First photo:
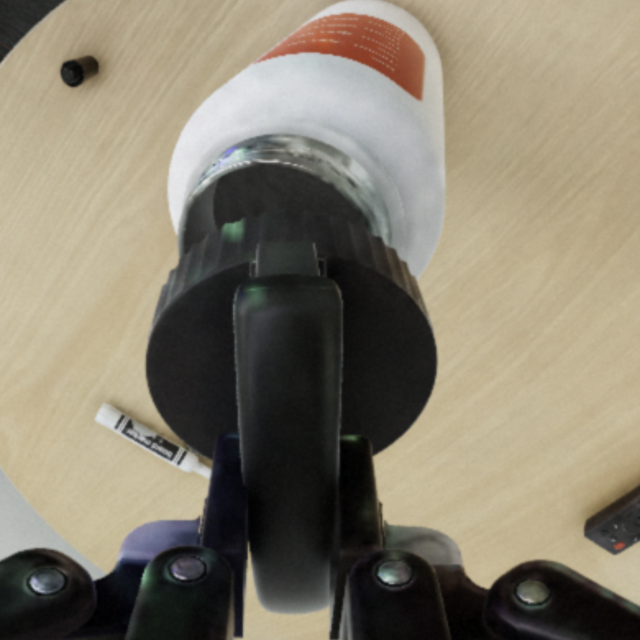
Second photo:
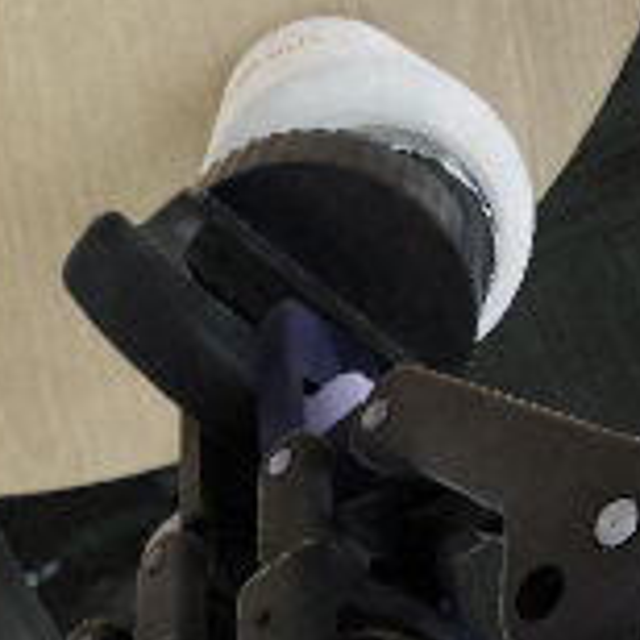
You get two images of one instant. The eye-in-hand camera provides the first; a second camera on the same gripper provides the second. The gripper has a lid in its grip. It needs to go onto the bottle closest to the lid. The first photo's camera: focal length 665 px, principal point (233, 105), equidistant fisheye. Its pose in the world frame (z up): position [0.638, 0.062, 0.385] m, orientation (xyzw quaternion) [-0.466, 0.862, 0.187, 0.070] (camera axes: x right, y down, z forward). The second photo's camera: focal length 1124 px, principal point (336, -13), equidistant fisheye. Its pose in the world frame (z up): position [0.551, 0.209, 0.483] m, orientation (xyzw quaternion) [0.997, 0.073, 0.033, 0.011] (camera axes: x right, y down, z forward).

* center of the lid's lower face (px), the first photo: (289, 329)
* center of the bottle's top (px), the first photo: (274, 257)
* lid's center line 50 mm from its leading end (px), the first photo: (291, 472)
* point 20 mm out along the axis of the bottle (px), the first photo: (255, 295)
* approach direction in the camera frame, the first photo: [0.29, -0.26, 0.92]
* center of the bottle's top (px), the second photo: (379, 263)
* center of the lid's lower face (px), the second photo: (322, 274)
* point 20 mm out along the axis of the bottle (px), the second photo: (388, 287)
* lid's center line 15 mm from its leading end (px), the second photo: (314, 305)
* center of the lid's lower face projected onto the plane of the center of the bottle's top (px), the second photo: (318, 255)
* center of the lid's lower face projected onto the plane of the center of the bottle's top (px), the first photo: (302, 297)
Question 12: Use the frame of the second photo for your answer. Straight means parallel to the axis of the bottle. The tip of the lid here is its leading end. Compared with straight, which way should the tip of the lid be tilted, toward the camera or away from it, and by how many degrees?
Away from the camera, 6.9°
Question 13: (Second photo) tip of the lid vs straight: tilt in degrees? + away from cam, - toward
-6.9°
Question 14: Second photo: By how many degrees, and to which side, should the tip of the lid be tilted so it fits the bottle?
11.5° to the left
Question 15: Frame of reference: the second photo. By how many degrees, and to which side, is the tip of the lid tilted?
11.5° to the right
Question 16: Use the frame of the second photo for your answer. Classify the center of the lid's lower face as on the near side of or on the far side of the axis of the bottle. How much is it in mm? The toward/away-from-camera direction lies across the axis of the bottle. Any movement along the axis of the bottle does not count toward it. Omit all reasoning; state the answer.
near side, 6 mm
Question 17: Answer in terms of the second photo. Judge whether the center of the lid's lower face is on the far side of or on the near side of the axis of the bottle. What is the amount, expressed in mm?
near side, 6 mm
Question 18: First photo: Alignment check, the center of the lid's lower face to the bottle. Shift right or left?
left
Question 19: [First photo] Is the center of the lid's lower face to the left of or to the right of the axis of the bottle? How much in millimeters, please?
right, 12 mm
